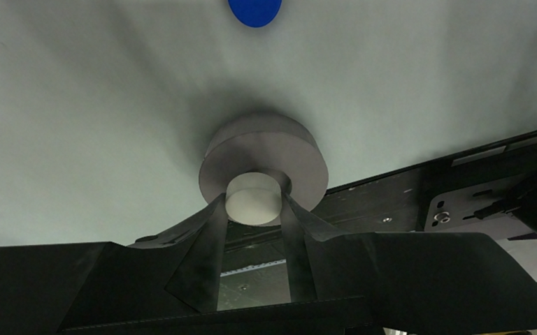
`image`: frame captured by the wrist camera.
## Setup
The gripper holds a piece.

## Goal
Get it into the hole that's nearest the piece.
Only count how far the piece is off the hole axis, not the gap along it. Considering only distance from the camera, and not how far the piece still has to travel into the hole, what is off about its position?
It is too close to the camera
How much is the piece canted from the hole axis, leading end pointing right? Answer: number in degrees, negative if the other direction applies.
0
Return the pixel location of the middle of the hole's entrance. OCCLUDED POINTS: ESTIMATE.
(264, 188)
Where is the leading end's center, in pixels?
(254, 192)
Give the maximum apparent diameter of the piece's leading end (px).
54
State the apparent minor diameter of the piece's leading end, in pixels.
38
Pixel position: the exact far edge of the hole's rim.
(263, 207)
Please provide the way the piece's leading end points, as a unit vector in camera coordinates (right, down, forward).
[-0.04, -0.61, 0.79]
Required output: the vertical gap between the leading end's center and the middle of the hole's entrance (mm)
7.1
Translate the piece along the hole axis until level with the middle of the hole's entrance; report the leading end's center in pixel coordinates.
(254, 186)
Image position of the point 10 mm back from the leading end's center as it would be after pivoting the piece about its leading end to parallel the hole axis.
(253, 202)
